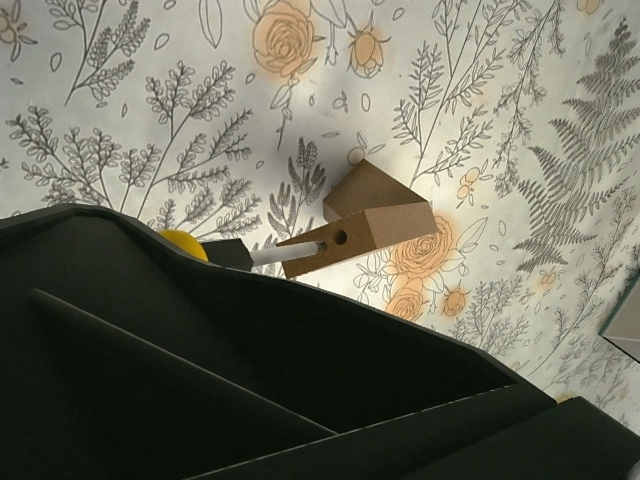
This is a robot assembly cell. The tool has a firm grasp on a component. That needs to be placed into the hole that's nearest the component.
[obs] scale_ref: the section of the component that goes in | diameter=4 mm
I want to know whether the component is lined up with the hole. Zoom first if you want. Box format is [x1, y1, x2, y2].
[260, 190, 360, 290]
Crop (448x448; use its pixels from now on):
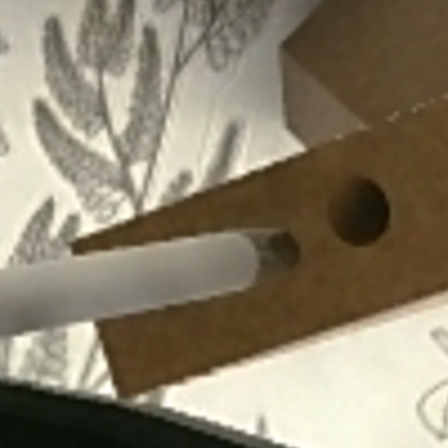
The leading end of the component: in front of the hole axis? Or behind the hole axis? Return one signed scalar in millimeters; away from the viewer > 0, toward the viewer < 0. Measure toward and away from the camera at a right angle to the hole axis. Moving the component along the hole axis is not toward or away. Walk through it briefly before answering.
Leading end at (295,250), hole at (358,211)
Gap along the axis ≈ 3.2 mm
Pushed straight in, it lands at (318,244)
Its miss has a component of 46.2 px away from the viewer
Scale that way ≈ 12.36 px/mm
Offset = 46.2 / 12.36 = 3.7 mm
=> +3.7
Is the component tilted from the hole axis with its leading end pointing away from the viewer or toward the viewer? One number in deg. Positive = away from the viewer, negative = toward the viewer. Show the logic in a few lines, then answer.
Leading end at (295,250)
30 mm back along its center line: (49,294)
If it were straight, that would be at (46,307)
The difference has a component of 5.6 px toward the viewer
At about 13.74 px/mm, that's 5.6 / 13.74 = 0.4 mm
Its rear end leans asin(0.4 / 30) = 1° that way, so its leading end points away from the viewer
=> +1
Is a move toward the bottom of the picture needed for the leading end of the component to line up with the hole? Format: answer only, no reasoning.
no
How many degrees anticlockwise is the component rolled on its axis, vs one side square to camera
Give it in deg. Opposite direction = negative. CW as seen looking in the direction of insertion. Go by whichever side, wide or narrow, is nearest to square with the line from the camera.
+8
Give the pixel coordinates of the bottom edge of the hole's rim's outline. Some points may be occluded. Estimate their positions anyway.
(365,246)
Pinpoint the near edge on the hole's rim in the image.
(389,204)
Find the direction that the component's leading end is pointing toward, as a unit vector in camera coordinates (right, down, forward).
[0.49, -0.08, 0.87]
